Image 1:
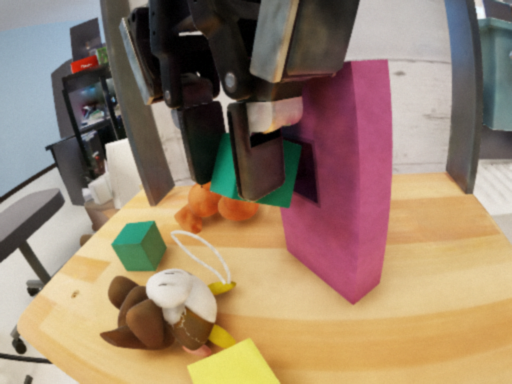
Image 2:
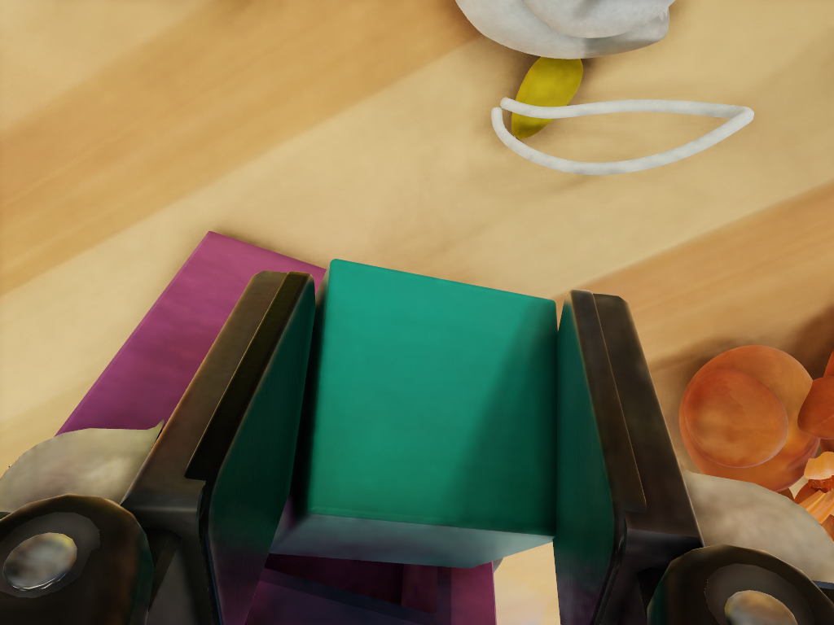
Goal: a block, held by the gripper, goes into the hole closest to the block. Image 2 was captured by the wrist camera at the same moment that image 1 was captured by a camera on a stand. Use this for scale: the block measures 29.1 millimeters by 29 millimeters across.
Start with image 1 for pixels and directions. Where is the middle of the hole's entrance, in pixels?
(295, 167)
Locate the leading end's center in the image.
(278, 175)
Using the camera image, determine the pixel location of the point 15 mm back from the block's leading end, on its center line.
(252, 168)
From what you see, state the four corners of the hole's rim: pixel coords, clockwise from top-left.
(274, 134), (311, 143), (317, 203), (283, 185)
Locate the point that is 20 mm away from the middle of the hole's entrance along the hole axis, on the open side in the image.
(261, 181)
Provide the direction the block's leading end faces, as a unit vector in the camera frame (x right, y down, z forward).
[0.86, 0.16, 0.48]
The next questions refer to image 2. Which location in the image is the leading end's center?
(378, 457)
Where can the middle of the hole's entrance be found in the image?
(343, 502)
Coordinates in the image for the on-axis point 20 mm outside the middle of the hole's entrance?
(385, 400)
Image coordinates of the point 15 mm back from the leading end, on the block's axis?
(409, 427)
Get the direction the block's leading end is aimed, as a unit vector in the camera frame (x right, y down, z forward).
[-0.32, 0.42, 0.85]
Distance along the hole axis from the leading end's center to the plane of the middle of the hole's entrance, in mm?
8.9 mm
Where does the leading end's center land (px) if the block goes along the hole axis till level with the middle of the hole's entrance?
(359, 499)
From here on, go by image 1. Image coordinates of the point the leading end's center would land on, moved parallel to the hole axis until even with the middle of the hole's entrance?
(293, 169)
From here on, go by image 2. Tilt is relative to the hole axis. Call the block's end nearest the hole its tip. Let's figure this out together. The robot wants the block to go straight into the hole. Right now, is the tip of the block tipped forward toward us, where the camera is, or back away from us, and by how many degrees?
Back away from us, 31 degrees.
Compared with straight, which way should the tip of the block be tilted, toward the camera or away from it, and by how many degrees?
Toward the camera, 31°
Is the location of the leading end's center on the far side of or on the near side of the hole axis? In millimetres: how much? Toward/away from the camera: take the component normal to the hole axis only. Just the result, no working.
1.9 mm to the far side
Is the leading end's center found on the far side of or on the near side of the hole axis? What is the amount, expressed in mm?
1.9 mm to the far side
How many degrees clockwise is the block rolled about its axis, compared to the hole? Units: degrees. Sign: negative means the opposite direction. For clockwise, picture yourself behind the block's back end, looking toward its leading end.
-12
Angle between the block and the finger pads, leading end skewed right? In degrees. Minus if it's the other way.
-17
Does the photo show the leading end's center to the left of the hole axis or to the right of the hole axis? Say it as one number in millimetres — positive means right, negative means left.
2.1
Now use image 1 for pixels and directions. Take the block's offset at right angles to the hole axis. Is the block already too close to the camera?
No
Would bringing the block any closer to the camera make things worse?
No
